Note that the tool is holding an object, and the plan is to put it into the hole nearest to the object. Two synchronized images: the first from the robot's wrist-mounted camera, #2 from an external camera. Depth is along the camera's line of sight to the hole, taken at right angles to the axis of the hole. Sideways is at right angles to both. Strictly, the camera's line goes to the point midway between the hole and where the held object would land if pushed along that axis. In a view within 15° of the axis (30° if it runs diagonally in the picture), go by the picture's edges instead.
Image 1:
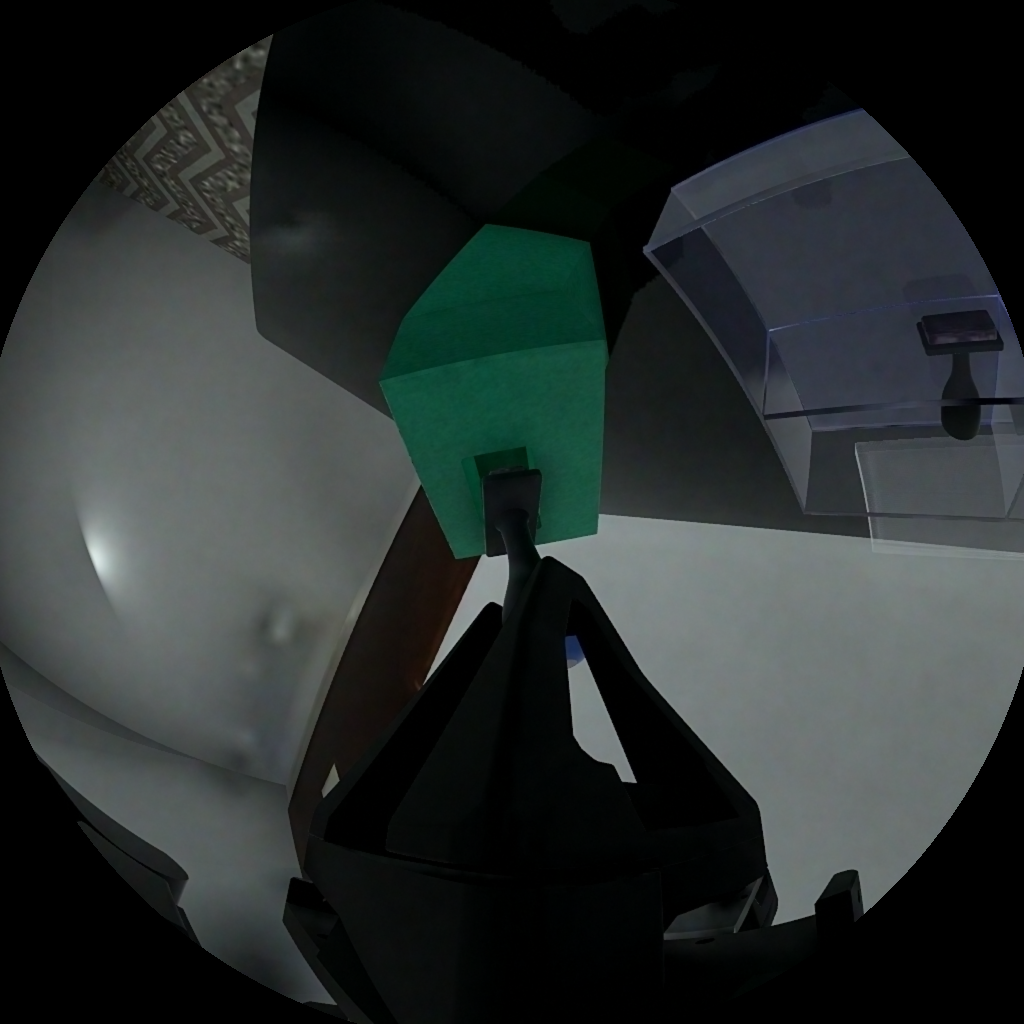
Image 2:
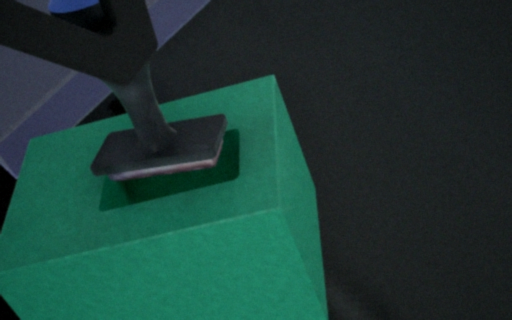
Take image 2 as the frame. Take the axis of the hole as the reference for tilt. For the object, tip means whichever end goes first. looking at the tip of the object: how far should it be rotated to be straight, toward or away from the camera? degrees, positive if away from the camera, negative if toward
+6.0°

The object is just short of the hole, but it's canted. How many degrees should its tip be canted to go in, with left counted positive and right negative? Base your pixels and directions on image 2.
-2.4°

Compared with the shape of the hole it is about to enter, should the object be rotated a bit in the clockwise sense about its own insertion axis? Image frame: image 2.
No

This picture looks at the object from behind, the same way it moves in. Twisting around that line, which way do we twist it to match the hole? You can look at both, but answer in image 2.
Counterclockwise.

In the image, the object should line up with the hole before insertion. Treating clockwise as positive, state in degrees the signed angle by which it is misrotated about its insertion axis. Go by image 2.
+9.5°
